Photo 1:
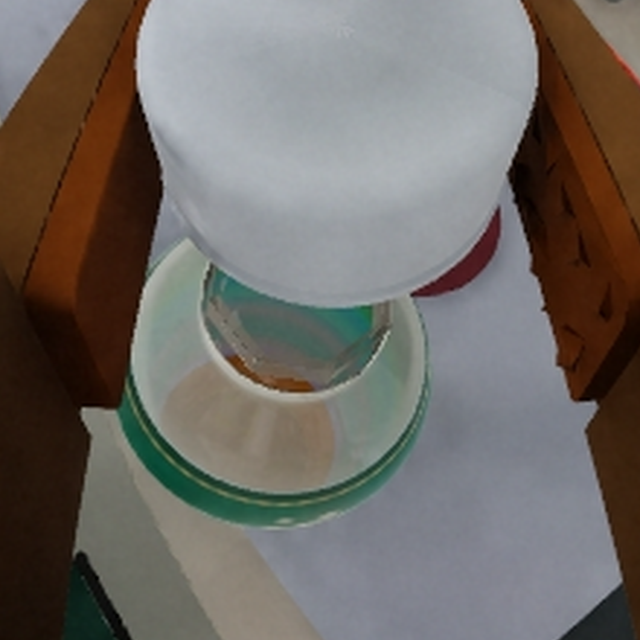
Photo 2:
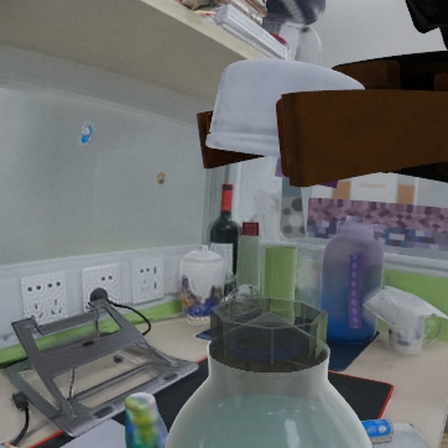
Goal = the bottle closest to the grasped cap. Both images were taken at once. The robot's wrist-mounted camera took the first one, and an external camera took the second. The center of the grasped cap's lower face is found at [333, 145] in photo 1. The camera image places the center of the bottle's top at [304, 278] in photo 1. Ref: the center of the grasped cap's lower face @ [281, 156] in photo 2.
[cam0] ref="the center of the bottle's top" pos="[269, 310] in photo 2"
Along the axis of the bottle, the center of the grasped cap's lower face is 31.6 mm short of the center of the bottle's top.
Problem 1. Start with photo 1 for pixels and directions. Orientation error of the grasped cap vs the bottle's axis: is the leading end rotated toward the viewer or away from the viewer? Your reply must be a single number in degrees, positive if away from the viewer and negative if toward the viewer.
2

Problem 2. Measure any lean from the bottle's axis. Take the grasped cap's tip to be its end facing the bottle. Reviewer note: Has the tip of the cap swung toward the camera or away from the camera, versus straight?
The tip has swung 2° away from the camera.

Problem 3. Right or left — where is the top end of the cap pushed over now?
It is pushed over to the left.

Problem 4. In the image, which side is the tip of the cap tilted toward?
Right
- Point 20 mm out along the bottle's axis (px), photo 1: [330, 210]
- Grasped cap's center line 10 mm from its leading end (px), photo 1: [336, 76]
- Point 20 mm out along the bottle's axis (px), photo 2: [274, 214]
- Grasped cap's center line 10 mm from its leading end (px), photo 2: [290, 107]
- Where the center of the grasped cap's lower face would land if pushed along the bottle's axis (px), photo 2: [271, 312]
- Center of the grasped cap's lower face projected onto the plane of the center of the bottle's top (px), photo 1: [291, 273]

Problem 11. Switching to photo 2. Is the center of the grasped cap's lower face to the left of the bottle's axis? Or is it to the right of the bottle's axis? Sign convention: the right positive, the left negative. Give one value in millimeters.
0.3
